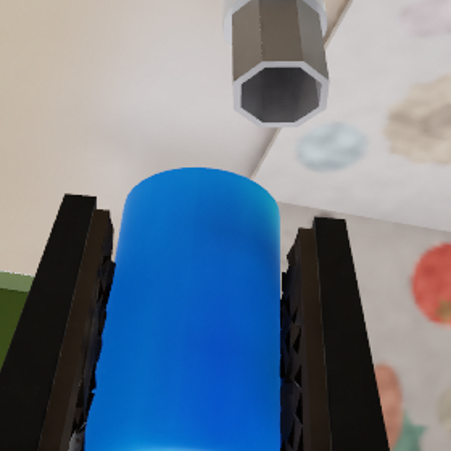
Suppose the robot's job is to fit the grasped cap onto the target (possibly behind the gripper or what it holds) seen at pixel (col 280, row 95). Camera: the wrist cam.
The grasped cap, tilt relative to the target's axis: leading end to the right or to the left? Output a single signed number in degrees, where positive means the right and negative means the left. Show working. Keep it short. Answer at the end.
Leading end at (202, 213)
30 mm back along its center line: (185, 417)
If it were straight, that would be at (198, 413)
The difference has a component of 13.9 px to the left
At about 7.97 px/mm, that's 13.9 / 7.97 = 1.7 mm
Its back end leans asin(1.7 / 30) = 3° that way, so its leading end points to the right
So: 3

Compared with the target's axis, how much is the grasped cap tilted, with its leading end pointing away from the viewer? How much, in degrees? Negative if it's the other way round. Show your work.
If it were straight, the grasped cap would be seen about 55° from end-on
It's seen about 57° from end-on
Its back end leans 57 - 55 = 2° away from the viewer, so its leading end points toward the viewer
So: -2

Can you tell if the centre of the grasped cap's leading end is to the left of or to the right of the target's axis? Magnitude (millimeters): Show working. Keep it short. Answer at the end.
Leading end at (202, 213), target at (280, 95)
Gap along the axis ≈ 28.7 mm
Pushed straight on, it lands at (204, 81)
Its miss has a component of 75.5 px to the left
Scale that way ≈ 5.44 px/mm
Offset = 75.5 / 5.44 = 13.9 mm
So: left, 13.9 mm

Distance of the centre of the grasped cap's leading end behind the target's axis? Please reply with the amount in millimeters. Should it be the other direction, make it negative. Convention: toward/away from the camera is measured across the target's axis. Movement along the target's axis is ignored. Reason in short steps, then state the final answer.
Leading end at (202, 213), target at (280, 95)
Gap along the axis ≈ 28.7 mm
Pushed straight on, it lands at (204, 81)
Its miss has a component of 16.8 px toward the viewer
Scale that way ≈ 3.82 px/mm
Offset = 16.8 / 3.82 = 4.4 mm
So: -4.4
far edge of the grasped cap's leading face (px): (206, 253)
